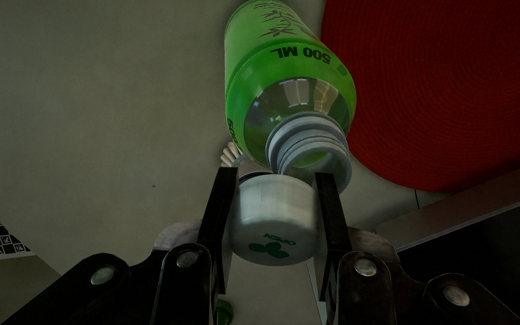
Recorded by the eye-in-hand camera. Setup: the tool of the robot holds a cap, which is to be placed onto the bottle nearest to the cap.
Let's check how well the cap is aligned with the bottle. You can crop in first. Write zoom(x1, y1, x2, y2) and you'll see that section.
zoom(100, 45, 380, 325)
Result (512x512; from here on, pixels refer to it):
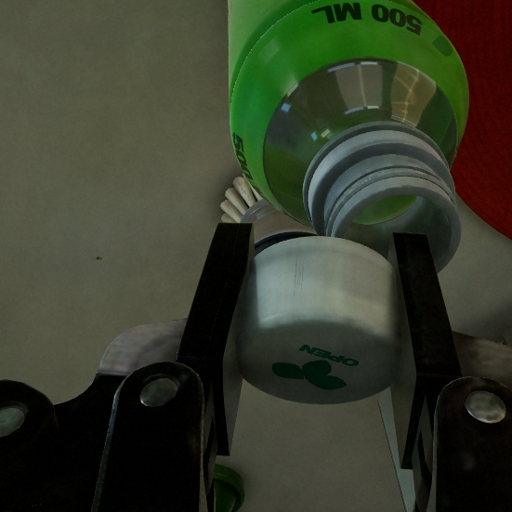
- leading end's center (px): [320, 285]
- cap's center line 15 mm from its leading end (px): [318, 355]
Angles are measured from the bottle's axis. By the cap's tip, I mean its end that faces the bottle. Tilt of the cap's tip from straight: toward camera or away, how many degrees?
Toward, 10.7°
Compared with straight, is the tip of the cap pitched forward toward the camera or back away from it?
The tip is pitched forward toward the camera.
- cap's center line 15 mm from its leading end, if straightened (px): [331, 342]
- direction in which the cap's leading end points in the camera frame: [0.05, -0.72, 0.69]
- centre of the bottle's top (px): [397, 241]
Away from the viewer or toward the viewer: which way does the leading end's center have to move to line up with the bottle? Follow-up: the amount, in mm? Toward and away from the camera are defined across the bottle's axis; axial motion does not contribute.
0 mm
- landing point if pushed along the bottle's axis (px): [316, 266]
